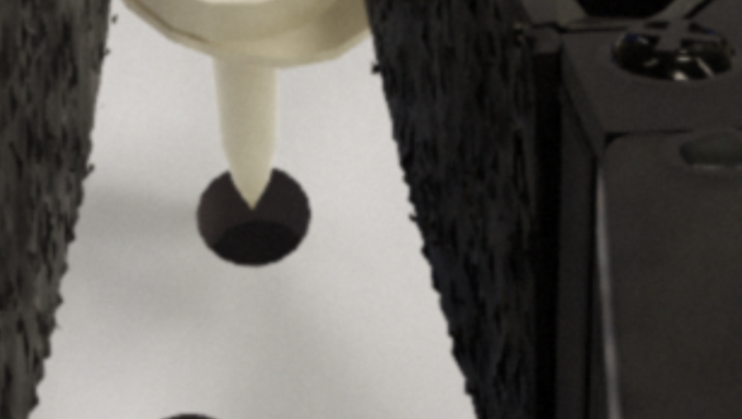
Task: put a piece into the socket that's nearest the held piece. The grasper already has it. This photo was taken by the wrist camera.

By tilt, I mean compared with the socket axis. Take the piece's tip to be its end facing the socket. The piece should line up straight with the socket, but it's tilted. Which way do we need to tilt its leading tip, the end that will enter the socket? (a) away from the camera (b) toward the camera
a
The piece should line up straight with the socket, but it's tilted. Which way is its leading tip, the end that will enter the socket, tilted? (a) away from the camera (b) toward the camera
b
